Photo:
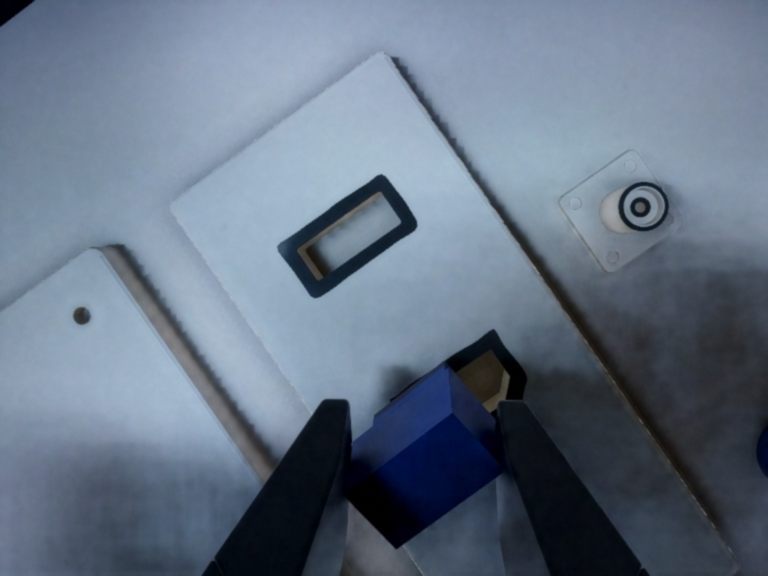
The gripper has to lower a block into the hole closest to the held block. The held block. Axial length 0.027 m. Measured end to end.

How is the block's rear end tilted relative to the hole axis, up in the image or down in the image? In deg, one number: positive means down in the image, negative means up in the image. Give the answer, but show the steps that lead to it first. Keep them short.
Leading end at (422, 403)
20 mm back along its center line: (423, 459)
If it were straight, that would be at (421, 430)
The difference has a component of 30.4 px down in the image
At about 6.42 px/mm, that's 30.4 / 6.42 = 4.7 mm
Its rear end leans asin(4.7 / 20) = 14° that way, so its leading end points up in the image
Final answer: +14
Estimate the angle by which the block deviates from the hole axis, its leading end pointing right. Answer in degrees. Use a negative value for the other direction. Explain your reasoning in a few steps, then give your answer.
Leading end at (422, 403)
20 mm back along its center line: (423, 459)
If it were straight, that would be at (421, 430)
The difference has a component of 1.8 px right
At about 6.5 px/mm, that's 1.8 / 6.5 = 0.3 mm
Its rear end leans asin(0.3 / 20) = 1° that way, so its leading end points left
Final answer: -1
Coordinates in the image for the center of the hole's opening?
(464, 398)
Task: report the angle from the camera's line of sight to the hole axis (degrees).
11 degrees
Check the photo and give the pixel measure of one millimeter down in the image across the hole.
5.3
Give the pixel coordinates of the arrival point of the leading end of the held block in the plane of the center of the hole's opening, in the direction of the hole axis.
(423, 399)
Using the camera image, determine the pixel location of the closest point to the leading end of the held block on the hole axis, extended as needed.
(465, 403)
